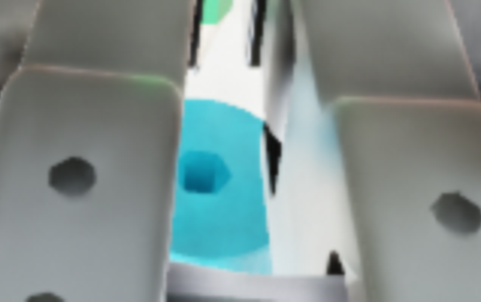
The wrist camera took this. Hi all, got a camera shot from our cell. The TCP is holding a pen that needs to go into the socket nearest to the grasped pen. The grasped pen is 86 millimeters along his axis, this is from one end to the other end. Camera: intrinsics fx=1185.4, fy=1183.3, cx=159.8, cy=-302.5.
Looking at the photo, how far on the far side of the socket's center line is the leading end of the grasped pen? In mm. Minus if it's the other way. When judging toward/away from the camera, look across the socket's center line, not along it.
-6
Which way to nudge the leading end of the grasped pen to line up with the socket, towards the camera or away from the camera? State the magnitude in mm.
away, 6 mm
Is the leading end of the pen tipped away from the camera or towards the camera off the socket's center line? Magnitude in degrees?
towards, 1°
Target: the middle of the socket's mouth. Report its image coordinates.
[201, 172]
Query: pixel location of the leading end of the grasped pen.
[194, 75]
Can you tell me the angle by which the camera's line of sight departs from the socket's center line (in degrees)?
44°
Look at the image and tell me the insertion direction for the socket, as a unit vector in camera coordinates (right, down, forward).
[-0.07, 0.91, 0.42]
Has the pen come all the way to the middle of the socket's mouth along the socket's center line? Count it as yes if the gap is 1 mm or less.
no
